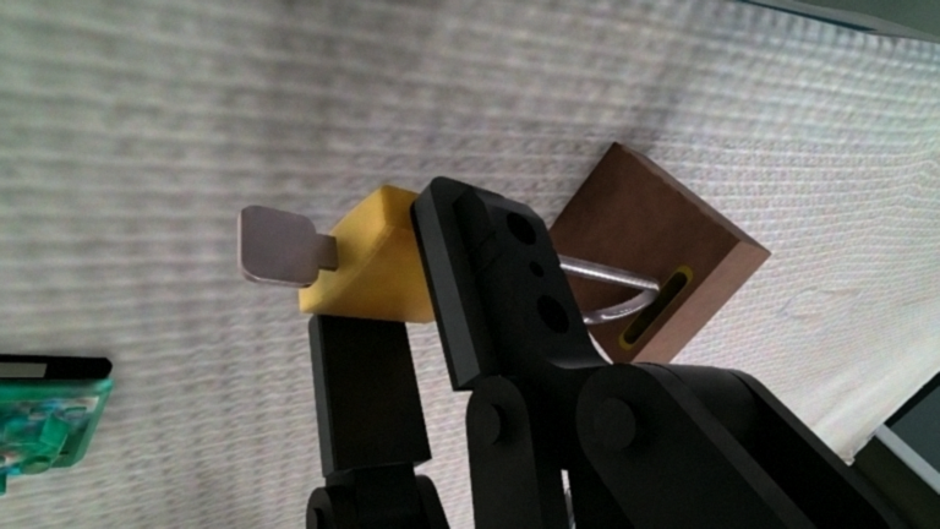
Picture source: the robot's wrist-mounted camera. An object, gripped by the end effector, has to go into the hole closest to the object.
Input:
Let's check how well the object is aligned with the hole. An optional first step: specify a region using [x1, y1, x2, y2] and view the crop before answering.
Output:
[270, 59, 740, 529]
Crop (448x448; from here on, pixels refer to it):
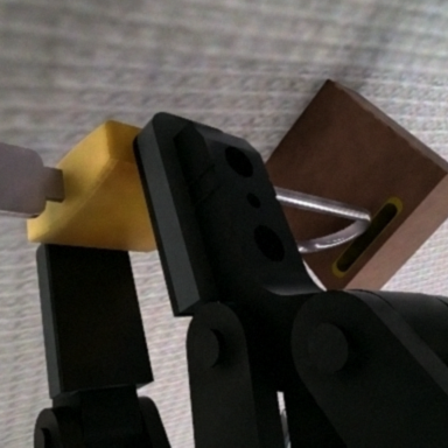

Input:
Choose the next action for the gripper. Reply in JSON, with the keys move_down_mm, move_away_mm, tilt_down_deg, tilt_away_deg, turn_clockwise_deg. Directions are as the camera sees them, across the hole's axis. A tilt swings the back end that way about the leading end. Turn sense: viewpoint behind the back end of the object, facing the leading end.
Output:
{"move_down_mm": 0.1, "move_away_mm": 0.1, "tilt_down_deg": -1, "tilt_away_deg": 1, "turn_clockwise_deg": -23}

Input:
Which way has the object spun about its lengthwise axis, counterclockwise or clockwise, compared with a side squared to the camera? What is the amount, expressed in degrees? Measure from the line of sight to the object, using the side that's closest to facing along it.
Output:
Counterclockwise, 32.5°

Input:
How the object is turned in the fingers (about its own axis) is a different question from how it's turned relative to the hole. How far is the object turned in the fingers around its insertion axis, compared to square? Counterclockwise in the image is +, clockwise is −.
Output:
-4.8°

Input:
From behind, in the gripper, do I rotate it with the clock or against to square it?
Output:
against
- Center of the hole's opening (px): (365, 238)
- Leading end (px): (350, 235)
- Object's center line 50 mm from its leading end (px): (248, 217)
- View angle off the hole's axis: 32.1°
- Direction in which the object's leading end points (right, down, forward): [0.76, 0.15, 0.63]

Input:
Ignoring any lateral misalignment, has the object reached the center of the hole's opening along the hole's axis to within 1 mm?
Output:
No
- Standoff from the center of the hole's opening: 9.1 mm
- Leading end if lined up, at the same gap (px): (350, 235)
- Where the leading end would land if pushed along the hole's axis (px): (365, 238)
